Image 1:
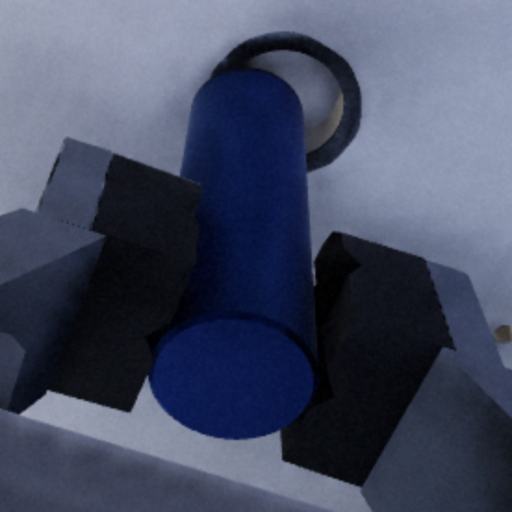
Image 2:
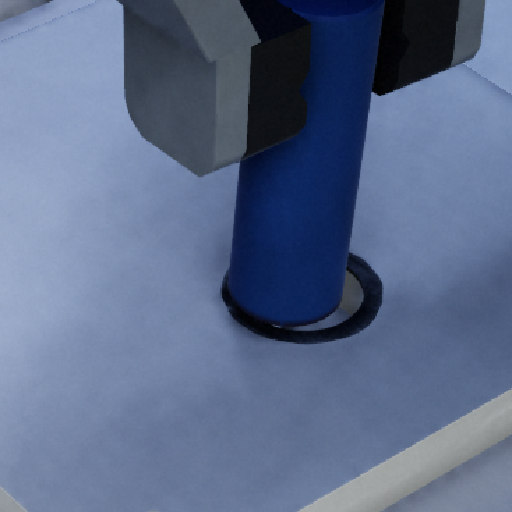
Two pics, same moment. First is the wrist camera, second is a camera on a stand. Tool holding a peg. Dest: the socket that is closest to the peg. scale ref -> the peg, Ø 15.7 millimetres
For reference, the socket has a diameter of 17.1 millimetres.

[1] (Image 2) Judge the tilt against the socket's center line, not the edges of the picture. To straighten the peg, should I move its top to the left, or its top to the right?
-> Top to the left
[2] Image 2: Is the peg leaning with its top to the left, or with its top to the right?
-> Top to the right
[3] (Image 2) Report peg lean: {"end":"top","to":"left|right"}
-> {"end":"top","to":"right"}
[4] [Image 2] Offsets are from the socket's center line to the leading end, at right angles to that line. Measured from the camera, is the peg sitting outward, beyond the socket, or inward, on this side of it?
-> Inward
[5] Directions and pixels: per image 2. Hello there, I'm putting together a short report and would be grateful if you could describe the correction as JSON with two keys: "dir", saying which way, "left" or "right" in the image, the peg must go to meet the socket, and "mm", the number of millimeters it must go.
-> {"dir": "right", "mm": 2.3}
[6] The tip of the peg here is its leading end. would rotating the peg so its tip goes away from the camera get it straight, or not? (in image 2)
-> no
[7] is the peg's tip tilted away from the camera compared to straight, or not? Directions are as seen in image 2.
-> yes
